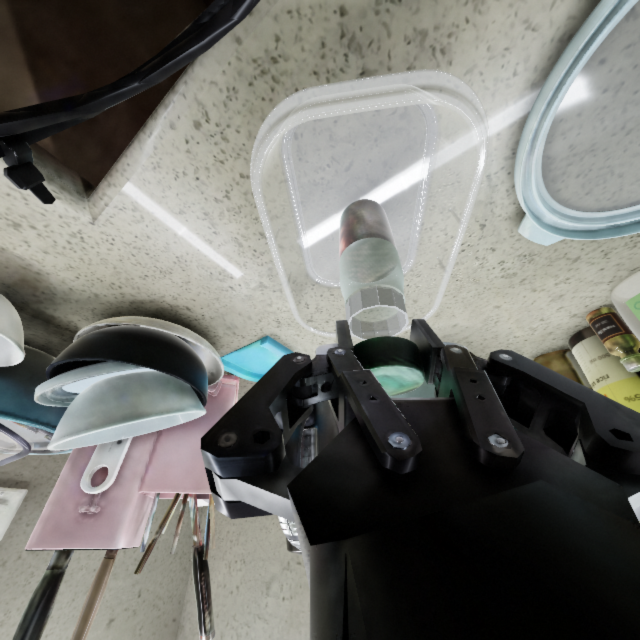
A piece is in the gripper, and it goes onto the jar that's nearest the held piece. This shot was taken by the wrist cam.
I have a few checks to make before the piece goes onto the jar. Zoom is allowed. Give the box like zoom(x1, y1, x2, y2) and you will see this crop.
zoom(320, 280, 440, 400)
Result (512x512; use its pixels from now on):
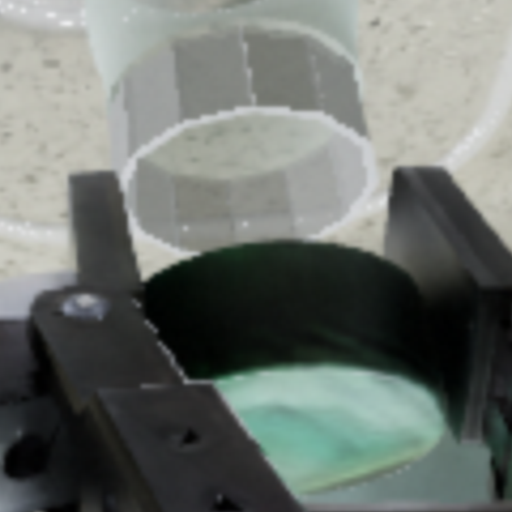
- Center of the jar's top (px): (245, 189)
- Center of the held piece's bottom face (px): (265, 321)
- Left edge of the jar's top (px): (116, 207)
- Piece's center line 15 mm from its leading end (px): (280, 424)
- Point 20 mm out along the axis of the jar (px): (263, 315)
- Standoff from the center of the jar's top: 16 mm
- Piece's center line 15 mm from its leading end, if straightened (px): (280, 424)
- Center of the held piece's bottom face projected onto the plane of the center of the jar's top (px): (250, 223)

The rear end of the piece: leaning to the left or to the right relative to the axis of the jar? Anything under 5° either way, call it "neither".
neither

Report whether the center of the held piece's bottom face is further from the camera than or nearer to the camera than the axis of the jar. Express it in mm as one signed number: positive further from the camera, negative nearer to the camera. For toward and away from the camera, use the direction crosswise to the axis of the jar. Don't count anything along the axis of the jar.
8

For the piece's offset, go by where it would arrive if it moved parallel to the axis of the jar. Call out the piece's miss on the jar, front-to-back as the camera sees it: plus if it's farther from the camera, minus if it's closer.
+8 mm

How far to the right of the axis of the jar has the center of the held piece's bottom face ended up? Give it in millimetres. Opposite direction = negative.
0
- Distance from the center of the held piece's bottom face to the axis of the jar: 8 mm
